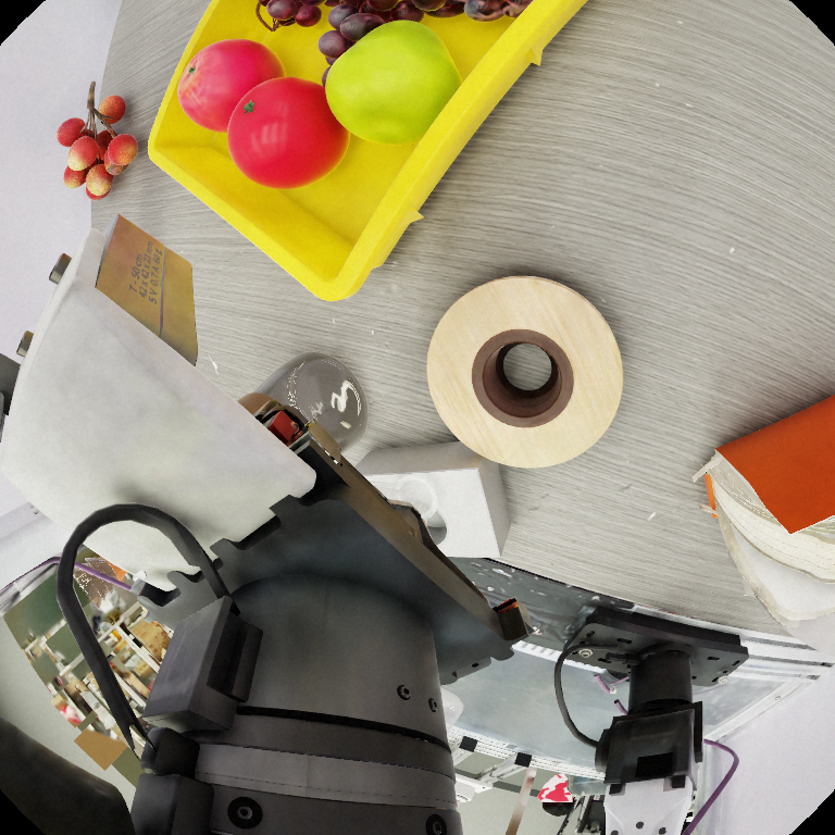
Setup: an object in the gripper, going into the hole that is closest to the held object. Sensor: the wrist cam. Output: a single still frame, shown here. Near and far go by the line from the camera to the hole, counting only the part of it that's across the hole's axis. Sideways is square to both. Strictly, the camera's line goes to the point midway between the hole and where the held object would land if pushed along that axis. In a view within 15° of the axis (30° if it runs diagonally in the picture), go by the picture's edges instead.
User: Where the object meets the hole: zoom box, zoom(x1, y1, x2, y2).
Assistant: zoom(310, 390, 510, 590)
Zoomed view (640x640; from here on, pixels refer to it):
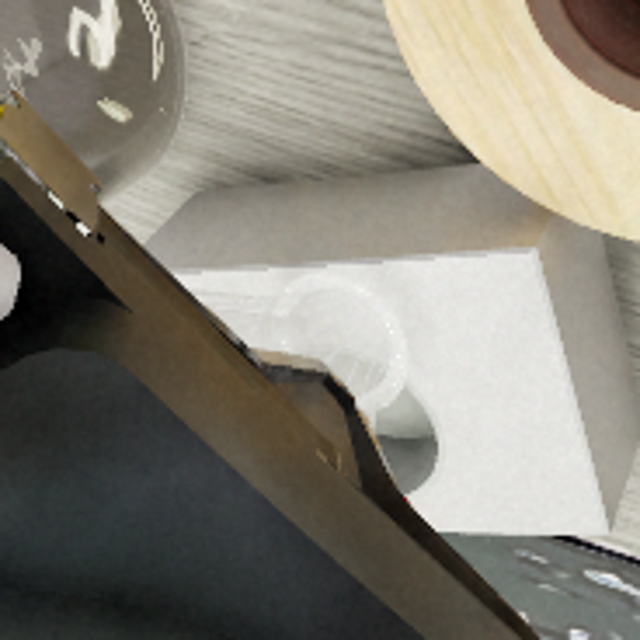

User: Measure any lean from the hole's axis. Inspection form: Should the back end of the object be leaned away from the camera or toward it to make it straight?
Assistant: The back end should be leaned 5° away from the camera.

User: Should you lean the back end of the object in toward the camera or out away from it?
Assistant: away

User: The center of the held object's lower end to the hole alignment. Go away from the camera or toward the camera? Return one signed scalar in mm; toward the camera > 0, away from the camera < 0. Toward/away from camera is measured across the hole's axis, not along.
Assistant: -30.8

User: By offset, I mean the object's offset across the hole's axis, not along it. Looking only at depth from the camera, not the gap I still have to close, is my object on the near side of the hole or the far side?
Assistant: It's on the near side.
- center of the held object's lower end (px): (340, 341)
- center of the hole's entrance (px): (346, 428)
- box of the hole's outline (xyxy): [259, 351, 437, 500]
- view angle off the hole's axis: 47 degrees
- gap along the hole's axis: 8.1 mm
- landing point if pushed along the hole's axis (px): (355, 320)
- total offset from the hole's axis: 33.0 mm
